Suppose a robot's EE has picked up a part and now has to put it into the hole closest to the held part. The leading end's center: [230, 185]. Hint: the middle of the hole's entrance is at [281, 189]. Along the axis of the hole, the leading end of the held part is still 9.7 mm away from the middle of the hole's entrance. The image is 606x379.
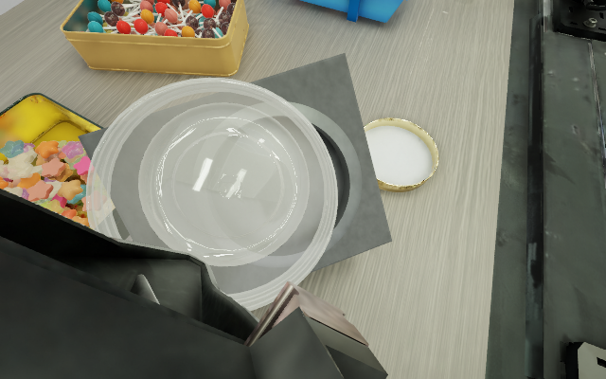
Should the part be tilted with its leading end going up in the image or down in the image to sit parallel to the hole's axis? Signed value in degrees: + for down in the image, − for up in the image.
-4
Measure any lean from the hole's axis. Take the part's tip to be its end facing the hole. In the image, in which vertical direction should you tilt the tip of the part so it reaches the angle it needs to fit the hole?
Up
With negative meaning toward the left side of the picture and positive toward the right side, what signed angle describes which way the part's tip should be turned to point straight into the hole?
+3°
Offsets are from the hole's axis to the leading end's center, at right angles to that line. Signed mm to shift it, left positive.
-27.8 mm
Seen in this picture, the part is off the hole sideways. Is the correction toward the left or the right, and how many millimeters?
Toward the right, 27.8 mm
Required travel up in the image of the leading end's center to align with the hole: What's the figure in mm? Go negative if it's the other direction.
-5.3
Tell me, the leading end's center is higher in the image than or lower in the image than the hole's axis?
higher
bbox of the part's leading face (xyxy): [149, 111, 301, 255]
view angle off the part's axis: 7°
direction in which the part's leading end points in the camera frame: [-0.22, -0.14, 0.97]
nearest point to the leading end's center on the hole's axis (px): [283, 193]
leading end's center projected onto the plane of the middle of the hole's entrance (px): [231, 182]
